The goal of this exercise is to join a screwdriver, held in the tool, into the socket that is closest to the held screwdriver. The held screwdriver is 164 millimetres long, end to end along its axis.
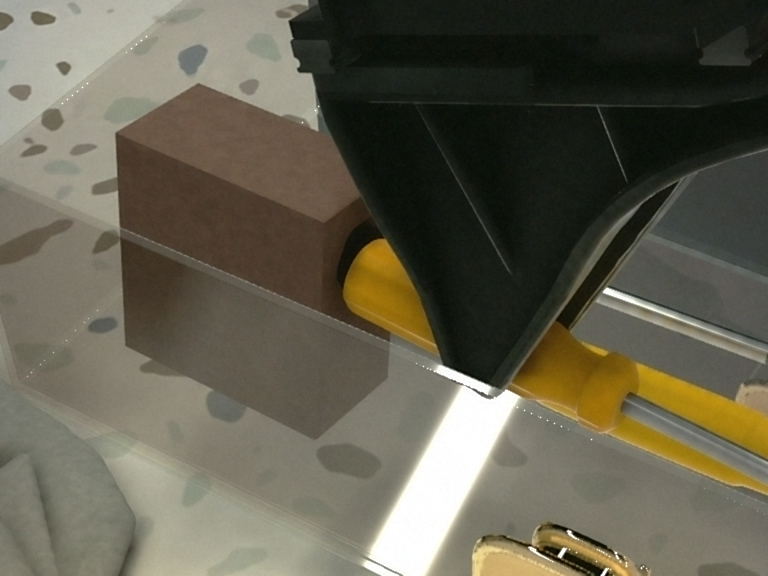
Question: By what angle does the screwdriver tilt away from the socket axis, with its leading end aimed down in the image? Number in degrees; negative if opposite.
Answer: -2.3

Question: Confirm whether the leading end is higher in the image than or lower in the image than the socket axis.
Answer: Lower

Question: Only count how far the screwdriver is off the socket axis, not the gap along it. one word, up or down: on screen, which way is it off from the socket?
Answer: down

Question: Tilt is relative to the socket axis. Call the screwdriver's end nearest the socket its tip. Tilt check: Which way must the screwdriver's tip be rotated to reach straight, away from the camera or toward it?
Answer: The tip must be rotated 1.6° away from the camera.

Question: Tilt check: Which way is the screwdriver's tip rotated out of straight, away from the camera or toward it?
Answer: The tip is rotated 1.6° toward the camera.

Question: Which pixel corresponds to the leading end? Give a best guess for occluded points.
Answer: (361, 272)

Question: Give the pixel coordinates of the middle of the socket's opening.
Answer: (361, 254)

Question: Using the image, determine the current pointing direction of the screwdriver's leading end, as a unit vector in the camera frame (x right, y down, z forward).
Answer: [-0.82, -0.40, 0.41]

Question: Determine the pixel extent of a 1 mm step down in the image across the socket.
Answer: 4.4

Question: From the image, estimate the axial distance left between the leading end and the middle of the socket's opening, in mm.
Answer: 2

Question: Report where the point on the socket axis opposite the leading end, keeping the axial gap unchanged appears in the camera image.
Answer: (368, 257)

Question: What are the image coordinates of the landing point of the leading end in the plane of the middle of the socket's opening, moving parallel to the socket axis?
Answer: (354, 268)

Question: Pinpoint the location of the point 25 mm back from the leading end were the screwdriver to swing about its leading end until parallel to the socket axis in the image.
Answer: (455, 313)
